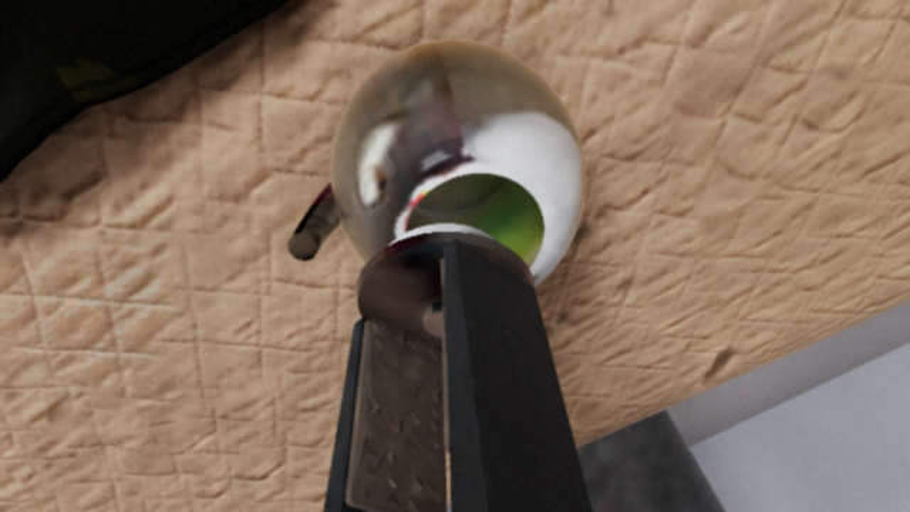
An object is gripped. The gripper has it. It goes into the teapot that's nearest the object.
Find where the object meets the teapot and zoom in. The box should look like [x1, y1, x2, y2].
[250, 60, 600, 410]
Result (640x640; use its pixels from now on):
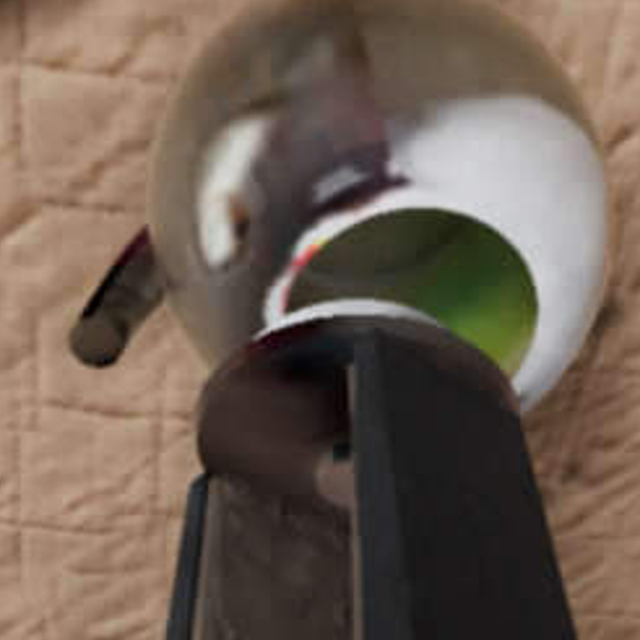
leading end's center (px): [356, 389]
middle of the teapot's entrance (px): [411, 327]
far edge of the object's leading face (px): [379, 463]
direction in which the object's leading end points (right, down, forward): [-0.04, -0.71, 0.71]
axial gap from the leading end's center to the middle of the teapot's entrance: 9 mm
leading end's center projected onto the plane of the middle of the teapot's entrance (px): [350, 357]
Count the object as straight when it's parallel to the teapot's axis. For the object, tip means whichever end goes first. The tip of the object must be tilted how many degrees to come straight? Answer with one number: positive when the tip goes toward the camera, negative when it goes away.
-12°
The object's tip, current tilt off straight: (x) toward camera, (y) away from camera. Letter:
x
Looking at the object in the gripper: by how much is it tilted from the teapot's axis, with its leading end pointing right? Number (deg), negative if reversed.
+7
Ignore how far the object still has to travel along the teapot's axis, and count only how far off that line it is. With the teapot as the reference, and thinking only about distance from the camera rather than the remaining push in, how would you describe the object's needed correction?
Closer to the camera
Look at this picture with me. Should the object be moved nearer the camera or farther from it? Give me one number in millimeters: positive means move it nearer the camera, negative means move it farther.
+3 mm
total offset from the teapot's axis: 11 mm
